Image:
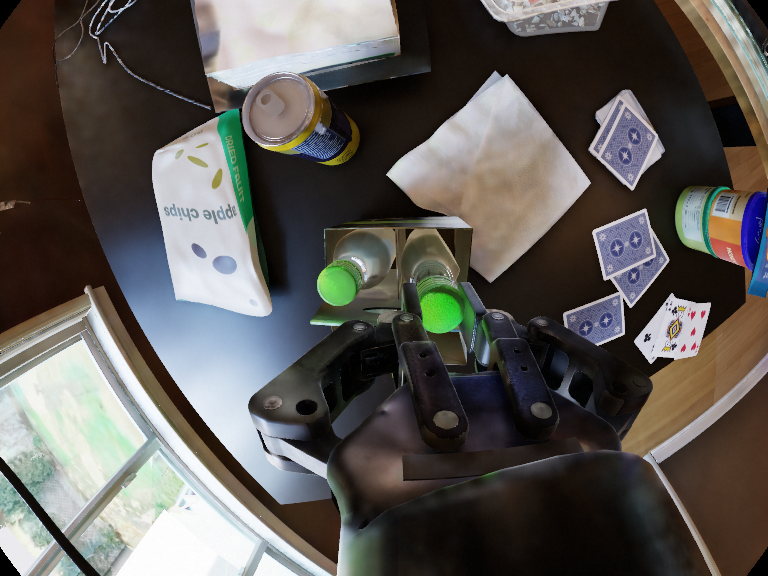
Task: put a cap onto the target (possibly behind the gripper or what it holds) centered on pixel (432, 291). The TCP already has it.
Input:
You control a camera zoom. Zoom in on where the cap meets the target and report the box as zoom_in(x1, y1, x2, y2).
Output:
zoom_in(390, 240, 490, 340)
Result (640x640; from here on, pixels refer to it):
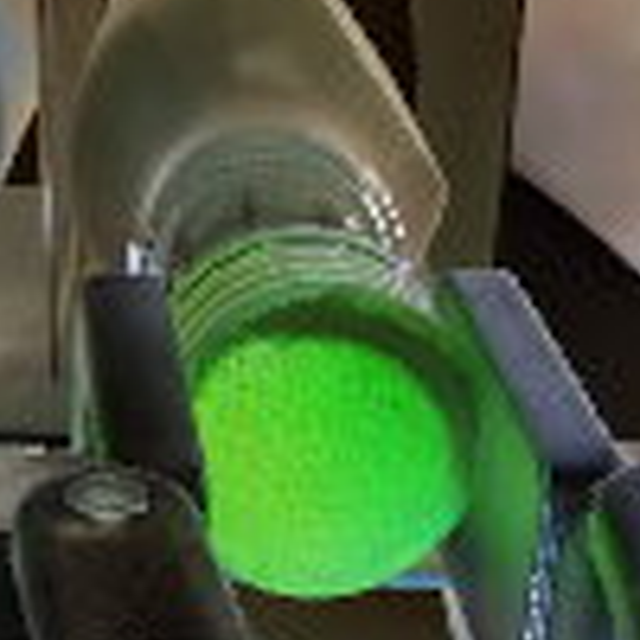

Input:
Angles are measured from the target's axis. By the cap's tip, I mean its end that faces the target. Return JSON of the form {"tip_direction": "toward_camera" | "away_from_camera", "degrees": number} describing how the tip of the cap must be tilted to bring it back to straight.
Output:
{"tip_direction": "away_from_camera", "degrees": 3}

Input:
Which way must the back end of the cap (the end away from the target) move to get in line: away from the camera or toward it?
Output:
Toward it

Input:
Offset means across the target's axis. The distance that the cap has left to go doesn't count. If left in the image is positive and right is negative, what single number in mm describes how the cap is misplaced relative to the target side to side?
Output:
-1.6 mm

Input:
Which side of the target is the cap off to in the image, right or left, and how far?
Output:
Right, 1.6 mm
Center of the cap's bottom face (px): (292, 372)
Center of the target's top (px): (271, 331)
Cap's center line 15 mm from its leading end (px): (323, 441)
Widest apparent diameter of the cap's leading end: 307 px
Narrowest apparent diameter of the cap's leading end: 282 px
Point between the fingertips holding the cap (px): (291, 376)
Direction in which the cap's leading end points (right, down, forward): [-0.01, -0.32, 0.95]
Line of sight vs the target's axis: 17 deg
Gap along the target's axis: 15.2 mm
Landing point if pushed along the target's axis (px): (287, 320)
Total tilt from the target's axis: 8 deg
